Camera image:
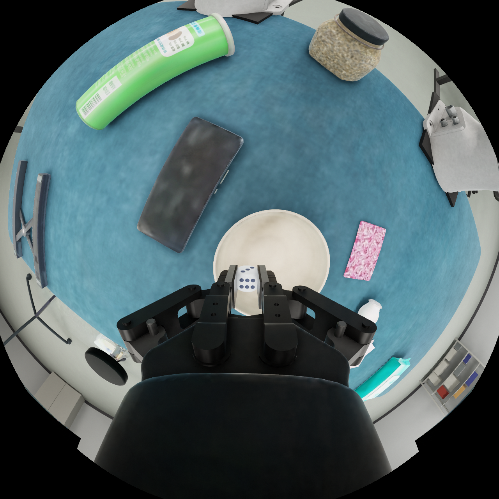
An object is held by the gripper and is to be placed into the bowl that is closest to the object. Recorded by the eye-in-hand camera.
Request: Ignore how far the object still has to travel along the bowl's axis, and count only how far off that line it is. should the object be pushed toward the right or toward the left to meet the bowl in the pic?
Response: toward the right
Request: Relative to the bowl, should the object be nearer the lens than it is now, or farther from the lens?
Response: Farther
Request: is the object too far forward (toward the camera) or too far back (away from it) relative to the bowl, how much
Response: too far forward, 6 mm
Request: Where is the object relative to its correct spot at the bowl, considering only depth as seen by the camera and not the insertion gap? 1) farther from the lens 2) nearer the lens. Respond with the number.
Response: 2
